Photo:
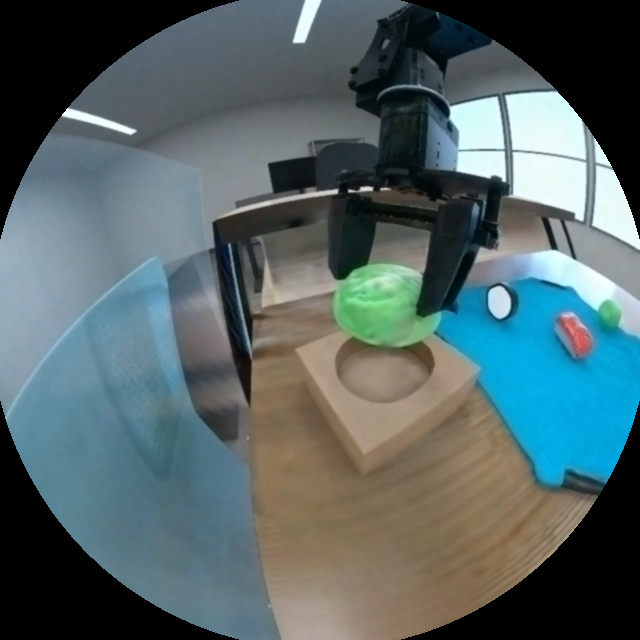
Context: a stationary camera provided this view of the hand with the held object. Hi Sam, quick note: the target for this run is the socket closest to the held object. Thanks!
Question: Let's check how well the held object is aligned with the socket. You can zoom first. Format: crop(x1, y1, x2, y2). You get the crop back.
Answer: crop(270, 230, 470, 430)
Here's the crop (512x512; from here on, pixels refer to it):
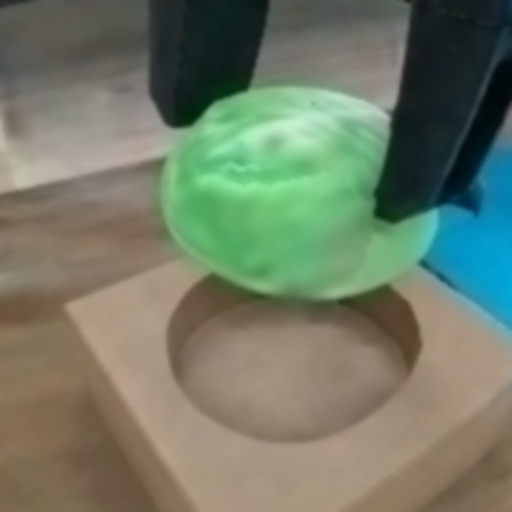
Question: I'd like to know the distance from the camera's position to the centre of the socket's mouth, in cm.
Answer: 14.5 cm
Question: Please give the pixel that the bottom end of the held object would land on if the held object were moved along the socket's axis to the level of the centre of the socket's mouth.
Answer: (294, 309)
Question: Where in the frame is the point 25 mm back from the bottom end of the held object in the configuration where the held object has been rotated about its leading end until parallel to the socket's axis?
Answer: (298, 113)
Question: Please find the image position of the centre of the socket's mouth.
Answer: (292, 332)
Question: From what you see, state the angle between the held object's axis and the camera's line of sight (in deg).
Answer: 60°
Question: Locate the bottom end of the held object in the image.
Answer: (297, 215)
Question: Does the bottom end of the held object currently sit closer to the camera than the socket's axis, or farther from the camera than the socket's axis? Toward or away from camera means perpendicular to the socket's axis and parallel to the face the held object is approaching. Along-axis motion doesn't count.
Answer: farther
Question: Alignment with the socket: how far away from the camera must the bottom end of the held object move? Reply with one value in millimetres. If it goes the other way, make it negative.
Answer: -8.3
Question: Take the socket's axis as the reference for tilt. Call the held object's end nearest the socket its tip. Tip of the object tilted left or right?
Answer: Left
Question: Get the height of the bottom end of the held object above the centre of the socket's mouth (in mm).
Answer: 28.8 mm
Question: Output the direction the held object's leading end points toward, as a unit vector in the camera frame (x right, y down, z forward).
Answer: [0.03, 0.85, 0.53]
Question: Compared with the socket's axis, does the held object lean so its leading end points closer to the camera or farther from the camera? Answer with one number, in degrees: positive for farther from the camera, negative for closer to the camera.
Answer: -3
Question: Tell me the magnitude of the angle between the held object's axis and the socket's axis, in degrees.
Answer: 6°
